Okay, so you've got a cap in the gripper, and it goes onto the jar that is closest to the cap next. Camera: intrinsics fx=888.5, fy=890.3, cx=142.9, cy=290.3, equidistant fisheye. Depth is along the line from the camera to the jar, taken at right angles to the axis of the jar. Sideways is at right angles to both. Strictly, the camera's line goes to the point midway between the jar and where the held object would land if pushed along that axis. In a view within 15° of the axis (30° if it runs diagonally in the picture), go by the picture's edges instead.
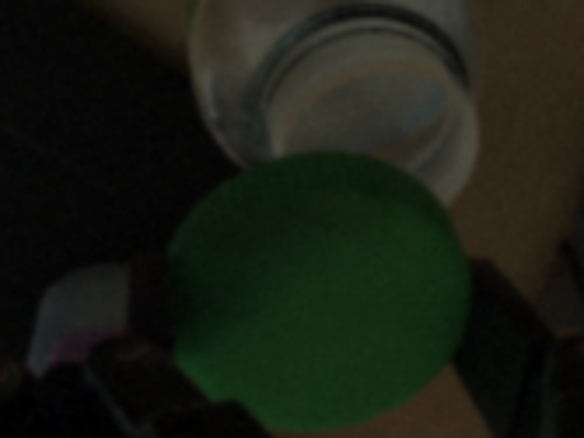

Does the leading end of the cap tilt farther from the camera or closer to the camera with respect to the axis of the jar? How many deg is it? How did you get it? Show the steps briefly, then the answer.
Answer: Leading end at (313, 286)
10 mm back along its center line: (321, 318)
If it were straight, that would be at (322, 322)
The difference has a component of 3.8 px closer to the camera
At about 3.72 px/mm, that's 3.8 / 3.72 = 1.0 mm
Its rear end leans asin(1.0 / 10) = 6° that way, so its leading end points farther from the camera
Answer: Farther, 6°
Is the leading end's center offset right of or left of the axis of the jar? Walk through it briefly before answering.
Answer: Leading end at (313, 286), jar at (380, 159)
Gap along the axis ≈ 36.0 mm
Pushed straight on, it lands at (287, 177)
Its miss has a component of 94.2 px left
Scale that way ≈ 4.41 px/mm
Offset = 94.2 / 4.41 = 21.4 mm
Answer: Left
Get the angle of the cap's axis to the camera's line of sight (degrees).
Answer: 38°
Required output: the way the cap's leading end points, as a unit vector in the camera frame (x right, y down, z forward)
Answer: [0.01, -0.61, 0.79]
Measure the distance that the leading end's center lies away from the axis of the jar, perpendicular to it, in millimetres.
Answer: 21.6 mm
